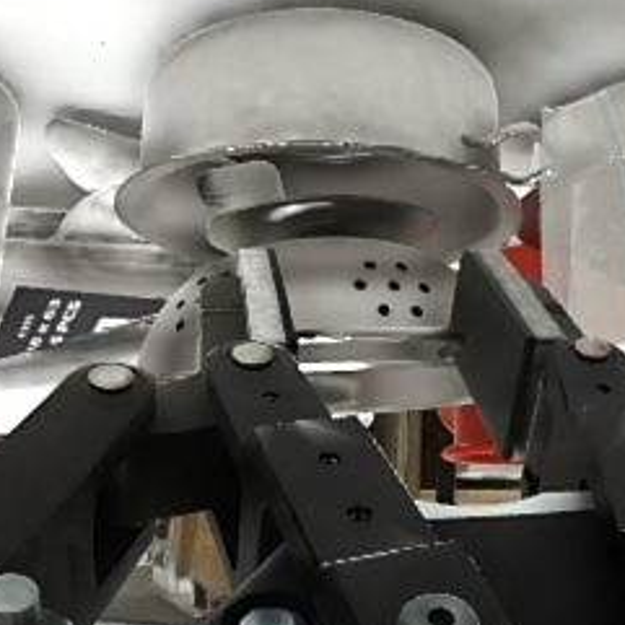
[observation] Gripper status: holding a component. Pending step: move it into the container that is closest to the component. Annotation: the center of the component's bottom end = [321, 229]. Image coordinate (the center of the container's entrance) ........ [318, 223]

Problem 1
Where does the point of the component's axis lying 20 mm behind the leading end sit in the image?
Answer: [323, 311]
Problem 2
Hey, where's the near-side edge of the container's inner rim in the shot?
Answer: [319, 152]
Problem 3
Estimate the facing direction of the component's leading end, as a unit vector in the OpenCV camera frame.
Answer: [0.02, -0.96, 0.30]
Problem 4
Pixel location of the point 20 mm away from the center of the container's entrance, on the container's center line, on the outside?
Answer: [315, 303]
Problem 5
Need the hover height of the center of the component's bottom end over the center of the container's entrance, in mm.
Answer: 2.0
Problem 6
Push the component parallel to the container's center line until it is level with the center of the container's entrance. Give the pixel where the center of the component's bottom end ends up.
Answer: [321, 222]
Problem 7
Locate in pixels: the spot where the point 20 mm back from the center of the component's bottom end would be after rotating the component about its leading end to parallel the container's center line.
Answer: [318, 310]
